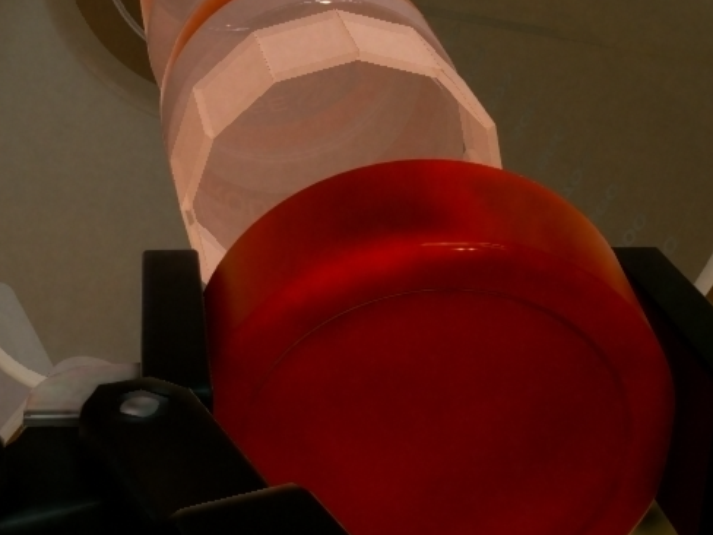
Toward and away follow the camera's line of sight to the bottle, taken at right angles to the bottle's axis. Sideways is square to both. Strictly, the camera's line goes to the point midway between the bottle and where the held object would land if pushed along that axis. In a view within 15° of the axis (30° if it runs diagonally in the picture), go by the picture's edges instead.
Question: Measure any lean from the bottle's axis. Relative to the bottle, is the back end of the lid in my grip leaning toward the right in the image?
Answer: No
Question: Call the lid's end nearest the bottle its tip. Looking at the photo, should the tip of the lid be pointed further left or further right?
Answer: It should be pointed further left.
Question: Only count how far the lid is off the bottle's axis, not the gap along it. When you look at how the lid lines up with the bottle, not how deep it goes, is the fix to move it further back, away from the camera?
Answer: No
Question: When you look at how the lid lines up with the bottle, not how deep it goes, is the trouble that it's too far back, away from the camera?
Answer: Yes
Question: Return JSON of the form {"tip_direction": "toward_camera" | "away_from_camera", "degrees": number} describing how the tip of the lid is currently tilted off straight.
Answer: {"tip_direction": "away_from_camera", "degrees": 3}
